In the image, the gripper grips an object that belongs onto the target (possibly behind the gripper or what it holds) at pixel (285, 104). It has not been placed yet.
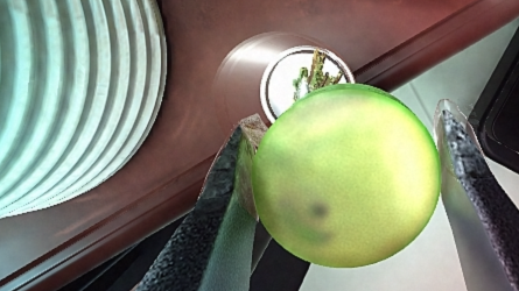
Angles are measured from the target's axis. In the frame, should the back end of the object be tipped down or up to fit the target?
up

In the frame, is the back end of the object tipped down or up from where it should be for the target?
down

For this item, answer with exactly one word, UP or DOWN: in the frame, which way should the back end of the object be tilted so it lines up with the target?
UP

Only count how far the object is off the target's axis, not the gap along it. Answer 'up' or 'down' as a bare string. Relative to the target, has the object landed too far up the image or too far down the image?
down

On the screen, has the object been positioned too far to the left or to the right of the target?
It has been positioned too far to the right.

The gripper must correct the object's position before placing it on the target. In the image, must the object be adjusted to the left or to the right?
To the left
